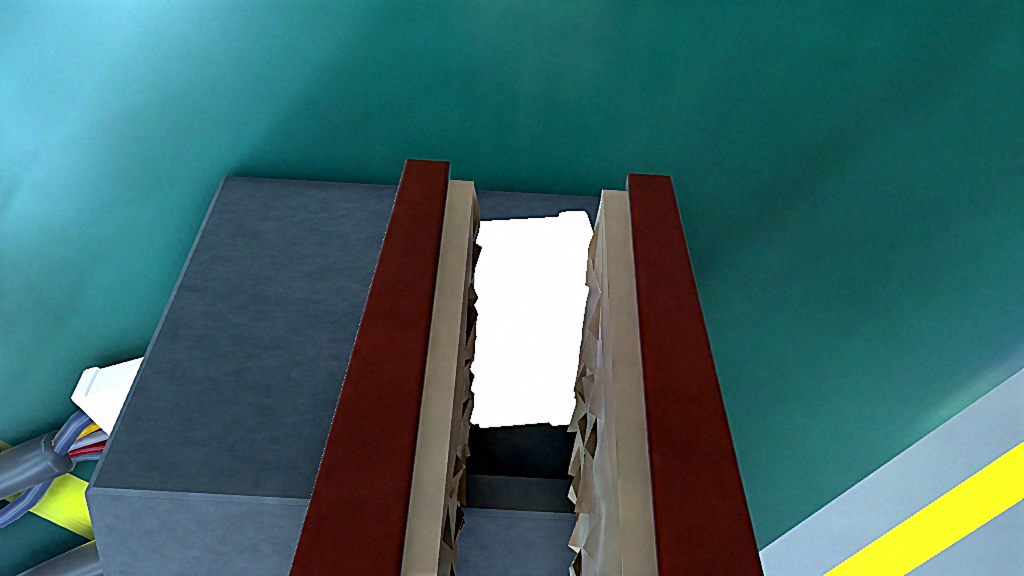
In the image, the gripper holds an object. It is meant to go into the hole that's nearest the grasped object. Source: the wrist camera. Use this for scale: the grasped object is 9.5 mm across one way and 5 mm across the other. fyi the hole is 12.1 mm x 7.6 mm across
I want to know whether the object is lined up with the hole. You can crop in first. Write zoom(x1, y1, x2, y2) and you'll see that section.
zoom(260, 146, 690, 576)
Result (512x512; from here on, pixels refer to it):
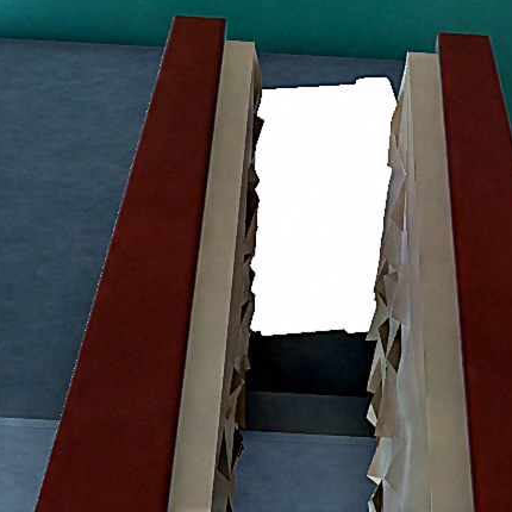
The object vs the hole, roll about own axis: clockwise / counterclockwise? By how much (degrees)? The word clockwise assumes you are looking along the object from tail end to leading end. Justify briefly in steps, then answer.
Across its leading end, its midline runs from (246,318) to (369,308)
Matched to the hole, that would run from (245,309) to (370,317)
So it's rolled about 11° counterclockwise
Final answer: 11° counterclockwise
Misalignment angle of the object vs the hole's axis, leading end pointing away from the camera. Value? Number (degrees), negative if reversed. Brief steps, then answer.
If it were straight, the object would be seen about 48° from end-on
It's seen about 44° from end-on
Its tail end leans 48 - 44 = 4° towards the camera, so its leading end points away from the camera
Final answer: 4
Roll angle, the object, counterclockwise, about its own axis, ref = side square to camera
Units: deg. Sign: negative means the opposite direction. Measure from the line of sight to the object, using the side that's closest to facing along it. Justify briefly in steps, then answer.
Across its leading end, its midline runs from (246,318) to (369,308)
Square to the camera, that would run from (245,308) to (370,319)
So it's rolled about 13° counterclockwise
Final answer: 13
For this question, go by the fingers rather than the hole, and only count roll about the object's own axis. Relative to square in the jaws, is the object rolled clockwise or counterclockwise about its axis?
counterclockwise
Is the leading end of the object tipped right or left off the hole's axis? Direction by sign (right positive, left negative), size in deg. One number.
-1
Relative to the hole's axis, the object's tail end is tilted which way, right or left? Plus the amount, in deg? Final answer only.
1° right
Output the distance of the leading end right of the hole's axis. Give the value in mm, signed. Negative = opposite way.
0.4
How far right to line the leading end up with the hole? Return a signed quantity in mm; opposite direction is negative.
-0.4
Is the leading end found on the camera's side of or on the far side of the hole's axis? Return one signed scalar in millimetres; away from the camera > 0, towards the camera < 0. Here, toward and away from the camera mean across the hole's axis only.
4.4
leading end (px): (308,313)
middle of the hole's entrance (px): (299,356)
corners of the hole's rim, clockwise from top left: (220,316), (380,325), (382,398), (212,389)
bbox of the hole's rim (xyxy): [212, 316, 382, 398]
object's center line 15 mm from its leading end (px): (321,163)
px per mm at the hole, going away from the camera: 9.5
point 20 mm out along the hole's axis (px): (313,133)
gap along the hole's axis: 0.3 mm
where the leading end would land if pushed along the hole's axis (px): (308,316)
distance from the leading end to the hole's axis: 4.4 mm
